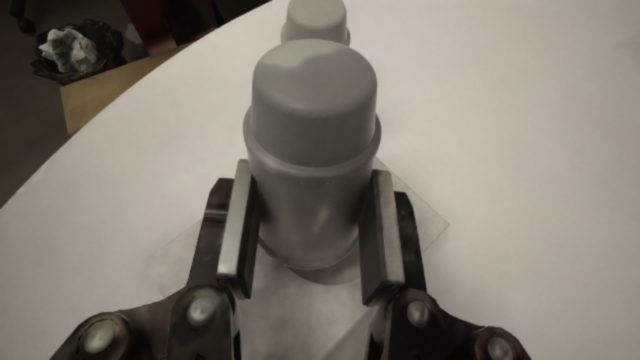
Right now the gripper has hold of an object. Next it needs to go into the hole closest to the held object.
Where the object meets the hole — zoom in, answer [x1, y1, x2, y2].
[180, 40, 500, 360]
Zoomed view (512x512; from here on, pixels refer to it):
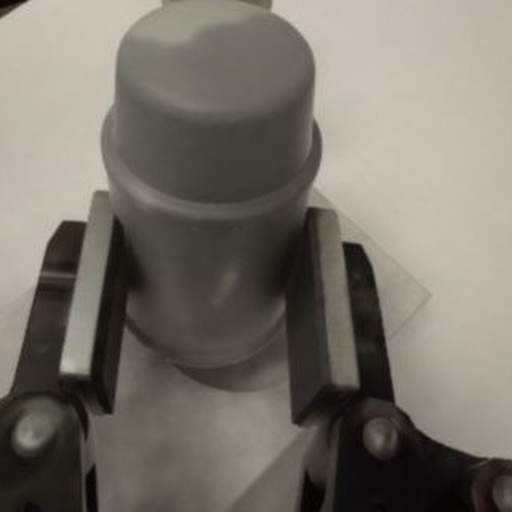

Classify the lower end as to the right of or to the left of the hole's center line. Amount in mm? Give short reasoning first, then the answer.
Lower end at (203, 282), hole at (239, 293)
Gap along the axis ≈ 5.8 mm
Pushed straight in, it lands at (203, 290)
Its miss has a component of 35.7 px left
Scale that way ≈ 3.79 px/mm
Offset = 35.7 / 3.79 = 9.4 mm
So: 9.4 mm left

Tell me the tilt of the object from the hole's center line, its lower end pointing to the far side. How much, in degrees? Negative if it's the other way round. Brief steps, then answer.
If it were straight, the object would be seen about 19° from end-on
It's seen about 29° from end-on
Its tail end leans 29 - 19 = 10° to the far side, so its lower end points to the near side
So: -10

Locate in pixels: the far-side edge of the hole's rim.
(252, 210)
